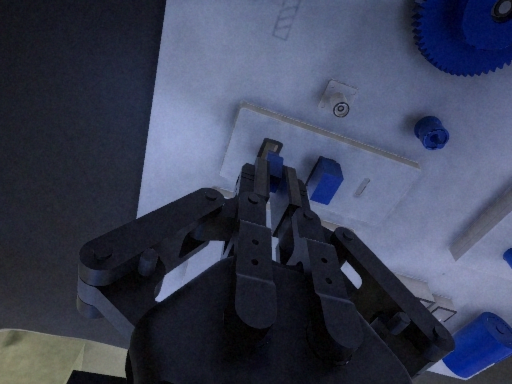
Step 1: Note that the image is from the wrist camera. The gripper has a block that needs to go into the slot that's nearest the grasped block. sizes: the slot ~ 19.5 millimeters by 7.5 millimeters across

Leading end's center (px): (268, 164)
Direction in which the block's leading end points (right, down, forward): [-0.02, -0.46, 0.89]
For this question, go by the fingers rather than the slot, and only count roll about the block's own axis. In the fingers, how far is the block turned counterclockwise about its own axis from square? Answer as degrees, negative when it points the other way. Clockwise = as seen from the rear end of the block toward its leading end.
1
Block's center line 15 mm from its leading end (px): (269, 175)
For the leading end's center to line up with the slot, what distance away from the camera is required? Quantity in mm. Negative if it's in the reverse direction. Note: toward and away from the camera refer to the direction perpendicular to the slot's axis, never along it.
-3
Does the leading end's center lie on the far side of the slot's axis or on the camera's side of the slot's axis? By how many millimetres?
3 mm to the far side
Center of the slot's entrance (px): (267, 156)
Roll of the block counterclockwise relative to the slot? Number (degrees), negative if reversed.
0
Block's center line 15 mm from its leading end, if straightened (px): (267, 178)
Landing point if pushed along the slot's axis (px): (268, 160)
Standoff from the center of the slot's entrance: 5 mm
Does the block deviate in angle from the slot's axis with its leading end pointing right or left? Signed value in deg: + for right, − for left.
-5
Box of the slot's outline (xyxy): [256, 141, 278, 171]
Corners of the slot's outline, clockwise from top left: (267, 141), (278, 145), (267, 171), (256, 167)
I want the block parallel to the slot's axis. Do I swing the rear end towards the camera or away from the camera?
Away
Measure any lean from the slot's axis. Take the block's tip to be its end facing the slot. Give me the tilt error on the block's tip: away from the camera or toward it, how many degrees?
Away from the camera, 10°
